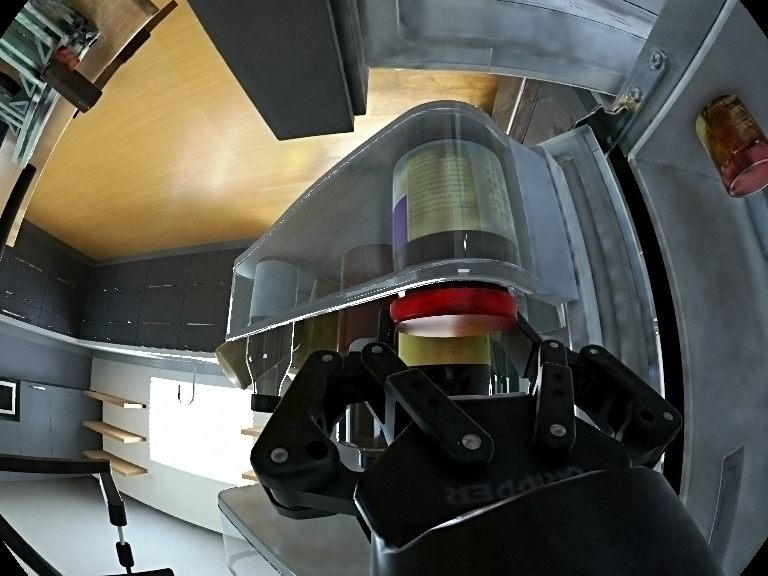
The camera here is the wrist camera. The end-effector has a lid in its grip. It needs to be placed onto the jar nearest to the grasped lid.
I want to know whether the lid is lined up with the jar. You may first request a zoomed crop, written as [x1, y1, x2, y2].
[360, 140, 600, 380]
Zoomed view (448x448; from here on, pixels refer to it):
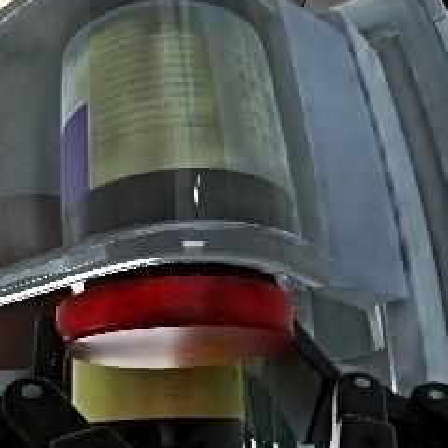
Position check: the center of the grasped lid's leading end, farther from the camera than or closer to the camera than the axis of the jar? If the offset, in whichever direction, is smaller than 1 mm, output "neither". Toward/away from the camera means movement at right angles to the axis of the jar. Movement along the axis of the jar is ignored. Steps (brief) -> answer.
Leading end at (174, 311), jar at (184, 307)
Gap along the axis ≈ 1.7 mm
Pushed straight on, it lands at (173, 305)
Its miss has a component of 3.0 px closer to the camera
Scale that way ≈ 0.91 px/mm
Offset = 3.0 / 0.91 = 3.3 mm
Answer: Closer
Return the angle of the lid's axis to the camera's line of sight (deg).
76
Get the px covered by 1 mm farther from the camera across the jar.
0.9
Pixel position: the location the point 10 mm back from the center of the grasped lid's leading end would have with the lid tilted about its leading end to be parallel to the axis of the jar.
(176, 347)
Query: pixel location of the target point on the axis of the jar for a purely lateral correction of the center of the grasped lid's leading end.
(185, 313)
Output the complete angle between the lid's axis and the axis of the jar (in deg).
1
